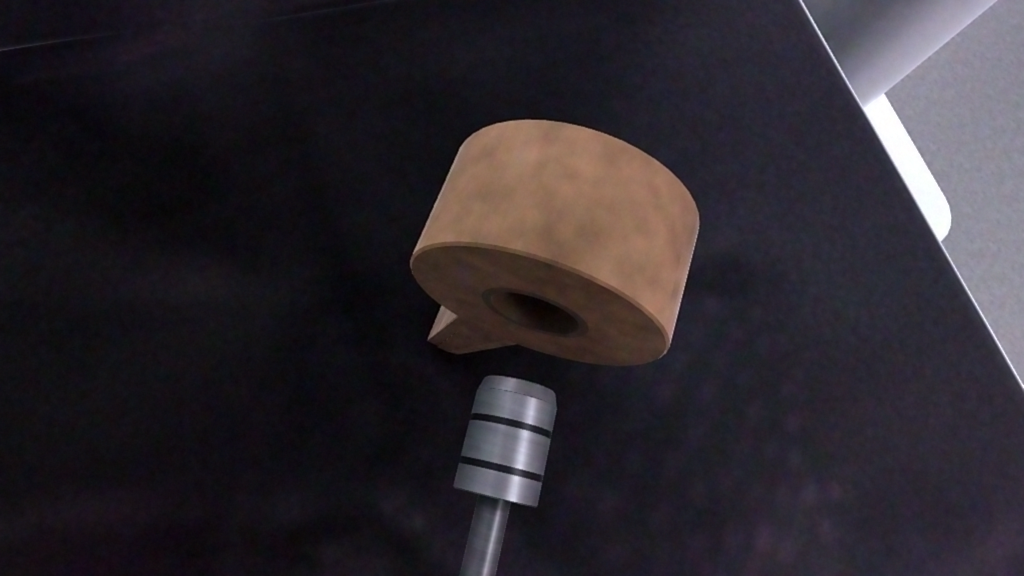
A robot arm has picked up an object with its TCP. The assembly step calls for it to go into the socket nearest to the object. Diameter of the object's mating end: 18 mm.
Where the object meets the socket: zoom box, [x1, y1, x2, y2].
[260, 96, 740, 576]
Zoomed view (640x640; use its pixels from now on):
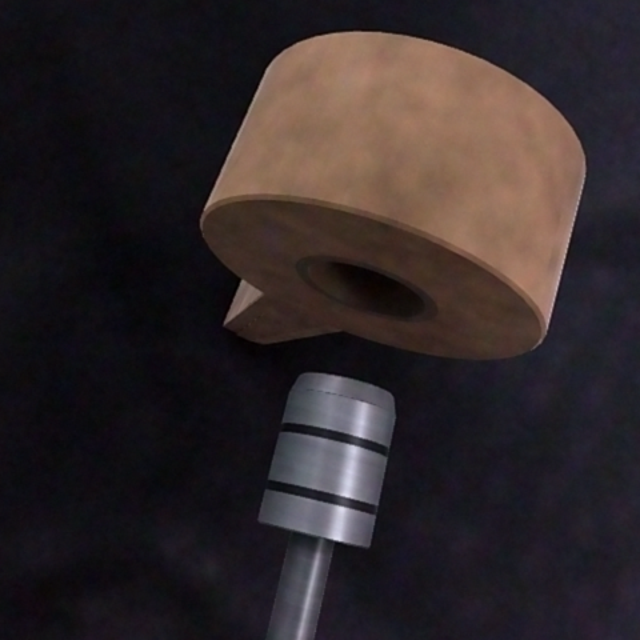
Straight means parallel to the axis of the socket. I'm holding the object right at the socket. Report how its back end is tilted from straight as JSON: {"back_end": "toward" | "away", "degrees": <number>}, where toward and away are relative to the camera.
{"back_end": "away", "degrees": 2}
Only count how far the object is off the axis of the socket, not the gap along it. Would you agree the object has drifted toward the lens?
No
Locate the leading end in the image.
(346, 386)
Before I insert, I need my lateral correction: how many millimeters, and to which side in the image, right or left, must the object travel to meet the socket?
2.1 mm, left
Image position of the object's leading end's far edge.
(343, 393)
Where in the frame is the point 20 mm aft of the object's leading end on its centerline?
(318, 509)
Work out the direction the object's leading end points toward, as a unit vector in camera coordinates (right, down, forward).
[0.22, -0.92, 0.32]
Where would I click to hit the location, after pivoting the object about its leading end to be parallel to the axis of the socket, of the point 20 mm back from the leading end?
(306, 505)
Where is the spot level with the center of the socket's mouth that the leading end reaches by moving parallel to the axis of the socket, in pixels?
(374, 303)
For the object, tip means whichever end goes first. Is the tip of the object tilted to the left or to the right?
The tip is tilted to the left.
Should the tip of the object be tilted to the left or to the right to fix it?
The tip should be tilted to the right.
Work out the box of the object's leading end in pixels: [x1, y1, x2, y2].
[297, 371, 396, 399]
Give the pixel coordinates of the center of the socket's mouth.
(365, 290)
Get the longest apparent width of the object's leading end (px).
101
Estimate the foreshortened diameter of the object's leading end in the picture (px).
17
